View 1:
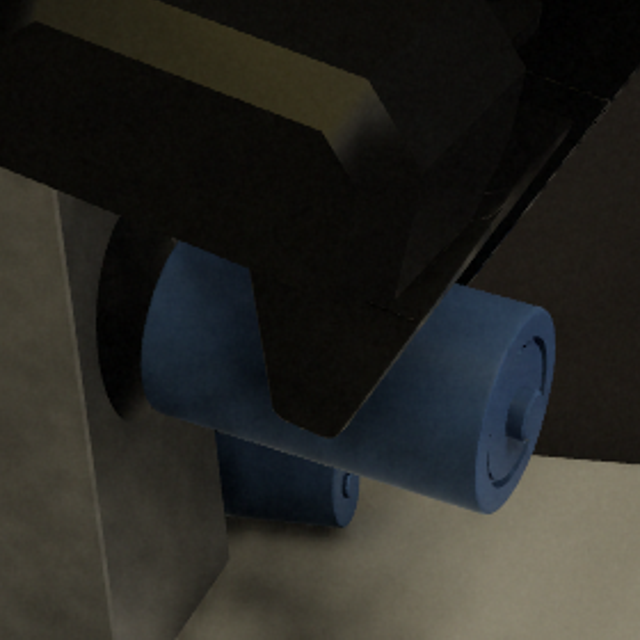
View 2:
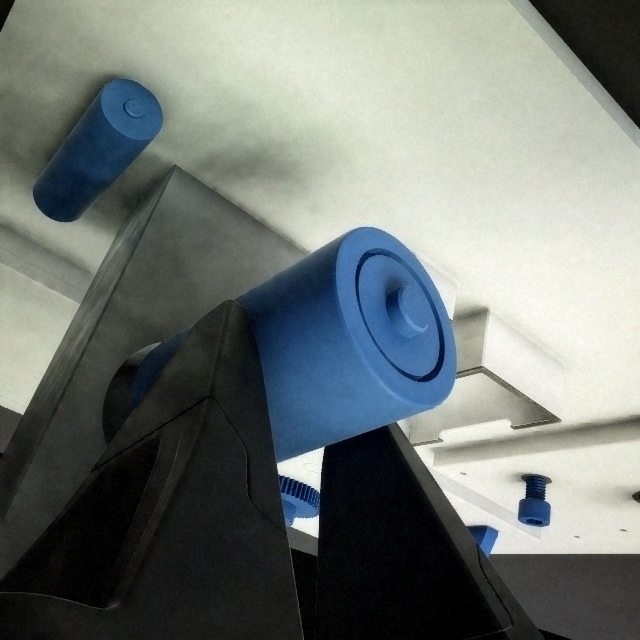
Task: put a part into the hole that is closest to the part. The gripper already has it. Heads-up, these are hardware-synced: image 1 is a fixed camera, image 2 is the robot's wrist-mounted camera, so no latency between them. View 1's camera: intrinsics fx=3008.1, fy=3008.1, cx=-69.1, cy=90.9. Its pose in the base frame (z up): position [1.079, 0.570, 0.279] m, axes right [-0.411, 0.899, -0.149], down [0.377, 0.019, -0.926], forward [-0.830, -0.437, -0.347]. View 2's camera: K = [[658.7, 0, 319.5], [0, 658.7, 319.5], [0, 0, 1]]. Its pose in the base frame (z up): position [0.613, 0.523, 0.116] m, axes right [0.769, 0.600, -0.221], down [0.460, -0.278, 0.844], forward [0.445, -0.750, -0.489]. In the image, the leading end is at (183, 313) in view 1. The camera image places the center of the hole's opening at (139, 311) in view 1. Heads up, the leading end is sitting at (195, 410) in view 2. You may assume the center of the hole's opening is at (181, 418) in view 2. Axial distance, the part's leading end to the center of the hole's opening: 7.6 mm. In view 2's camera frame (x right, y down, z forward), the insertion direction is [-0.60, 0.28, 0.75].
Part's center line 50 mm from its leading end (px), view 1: (469, 398)
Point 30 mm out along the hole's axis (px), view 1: (312, 321)
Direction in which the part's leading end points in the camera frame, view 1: [-0.85, -0.23, 0.46]
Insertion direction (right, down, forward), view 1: [-0.90, -0.02, 0.44]
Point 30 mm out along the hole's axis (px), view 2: (248, 392)
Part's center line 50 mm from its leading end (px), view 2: (366, 330)
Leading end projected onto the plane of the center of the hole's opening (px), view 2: (179, 416)
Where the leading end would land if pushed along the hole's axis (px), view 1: (140, 311)
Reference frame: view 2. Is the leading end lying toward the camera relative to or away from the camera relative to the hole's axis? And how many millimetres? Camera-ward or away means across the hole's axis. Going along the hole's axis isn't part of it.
0 mm
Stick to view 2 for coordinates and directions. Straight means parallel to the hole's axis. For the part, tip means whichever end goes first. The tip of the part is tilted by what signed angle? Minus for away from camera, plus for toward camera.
+12°
